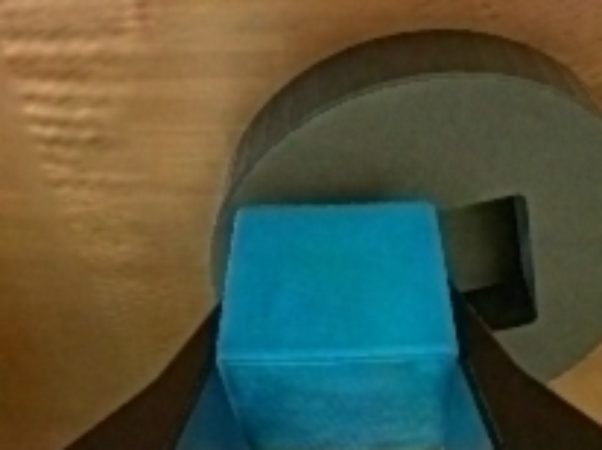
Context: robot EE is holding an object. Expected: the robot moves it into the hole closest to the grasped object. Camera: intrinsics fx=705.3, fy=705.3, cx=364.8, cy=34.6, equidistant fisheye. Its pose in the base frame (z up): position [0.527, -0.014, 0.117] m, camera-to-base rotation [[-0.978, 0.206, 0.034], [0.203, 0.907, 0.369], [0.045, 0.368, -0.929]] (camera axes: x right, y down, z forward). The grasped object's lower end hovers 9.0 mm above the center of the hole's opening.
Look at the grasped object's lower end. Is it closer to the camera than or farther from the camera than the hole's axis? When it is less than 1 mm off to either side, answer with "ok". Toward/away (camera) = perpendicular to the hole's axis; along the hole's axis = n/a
closer

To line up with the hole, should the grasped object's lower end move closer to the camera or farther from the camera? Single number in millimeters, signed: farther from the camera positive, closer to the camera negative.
14.8

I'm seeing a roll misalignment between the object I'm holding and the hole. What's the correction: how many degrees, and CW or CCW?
10° CCW

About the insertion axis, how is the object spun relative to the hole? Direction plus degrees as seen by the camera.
CW 10°

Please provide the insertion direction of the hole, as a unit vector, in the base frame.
[0.00, 0.00, -1.00]

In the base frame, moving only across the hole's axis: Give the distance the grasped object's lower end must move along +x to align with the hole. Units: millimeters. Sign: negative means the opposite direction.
-15.8

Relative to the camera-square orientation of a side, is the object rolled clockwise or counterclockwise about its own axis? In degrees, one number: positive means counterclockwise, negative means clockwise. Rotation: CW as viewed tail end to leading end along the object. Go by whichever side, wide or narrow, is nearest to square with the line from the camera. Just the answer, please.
2

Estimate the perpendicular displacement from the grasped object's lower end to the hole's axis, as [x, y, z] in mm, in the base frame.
[-15.8, 16.4, 0.0]

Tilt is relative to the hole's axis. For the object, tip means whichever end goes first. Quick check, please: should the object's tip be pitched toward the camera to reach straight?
No

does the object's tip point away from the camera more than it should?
no
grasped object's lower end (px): [339, 265]
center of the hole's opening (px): [442, 282]
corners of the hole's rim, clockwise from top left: [329, 232], [525, 191], [538, 322], [368, 357]
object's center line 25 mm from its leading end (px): [340, 394]
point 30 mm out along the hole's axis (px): [467, 408]
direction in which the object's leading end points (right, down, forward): [-0.04, -0.48, 0.88]
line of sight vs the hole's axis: 43 degrees
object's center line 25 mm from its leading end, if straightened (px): [342, 381]
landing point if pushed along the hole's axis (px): [338, 231]
